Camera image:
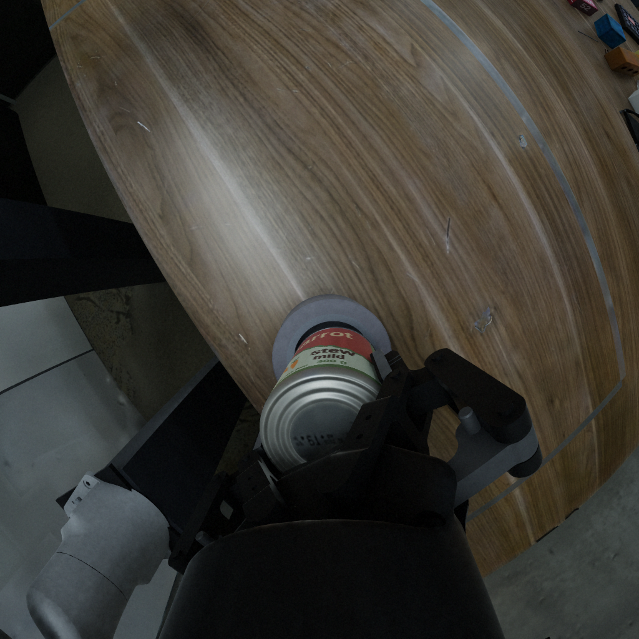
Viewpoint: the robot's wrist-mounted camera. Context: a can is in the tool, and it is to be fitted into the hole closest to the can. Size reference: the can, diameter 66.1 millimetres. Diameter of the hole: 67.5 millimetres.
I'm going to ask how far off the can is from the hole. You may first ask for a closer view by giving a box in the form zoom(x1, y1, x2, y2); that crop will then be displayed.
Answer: zoom(210, 220, 440, 450)
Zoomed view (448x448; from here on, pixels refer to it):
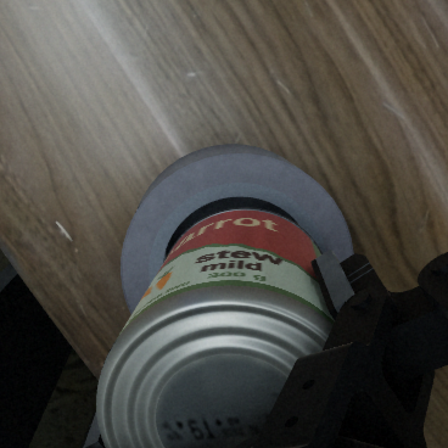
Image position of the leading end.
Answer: x=245, y=291
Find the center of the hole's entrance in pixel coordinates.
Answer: x=239, y=272
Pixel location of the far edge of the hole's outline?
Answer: x=256, y=339
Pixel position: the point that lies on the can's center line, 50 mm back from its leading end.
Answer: x=240, y=341
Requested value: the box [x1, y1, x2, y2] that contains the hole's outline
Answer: [162, 196, 314, 342]
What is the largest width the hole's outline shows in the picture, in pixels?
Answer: 152 px
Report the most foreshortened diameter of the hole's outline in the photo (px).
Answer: 144 px
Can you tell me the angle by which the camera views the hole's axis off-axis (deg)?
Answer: 17°
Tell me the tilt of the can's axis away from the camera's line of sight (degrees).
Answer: 18°
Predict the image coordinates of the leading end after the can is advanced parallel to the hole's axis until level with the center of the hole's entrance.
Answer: x=238, y=266
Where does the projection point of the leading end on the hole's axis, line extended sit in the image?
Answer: x=245, y=298
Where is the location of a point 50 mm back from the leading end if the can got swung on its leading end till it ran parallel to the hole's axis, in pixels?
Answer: x=259, y=342
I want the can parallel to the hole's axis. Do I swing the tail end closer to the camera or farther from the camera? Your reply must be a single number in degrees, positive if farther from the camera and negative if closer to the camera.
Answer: 2
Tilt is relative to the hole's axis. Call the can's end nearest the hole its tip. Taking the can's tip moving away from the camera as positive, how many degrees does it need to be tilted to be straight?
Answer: -2°
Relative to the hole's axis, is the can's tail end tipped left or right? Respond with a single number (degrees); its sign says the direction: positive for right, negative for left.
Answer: -6
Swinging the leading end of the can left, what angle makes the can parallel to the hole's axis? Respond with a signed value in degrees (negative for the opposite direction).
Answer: 6
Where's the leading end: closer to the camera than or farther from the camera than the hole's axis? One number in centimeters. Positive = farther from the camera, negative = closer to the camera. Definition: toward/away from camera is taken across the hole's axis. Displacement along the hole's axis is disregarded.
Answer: -0.27
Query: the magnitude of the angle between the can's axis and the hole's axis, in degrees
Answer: 7°
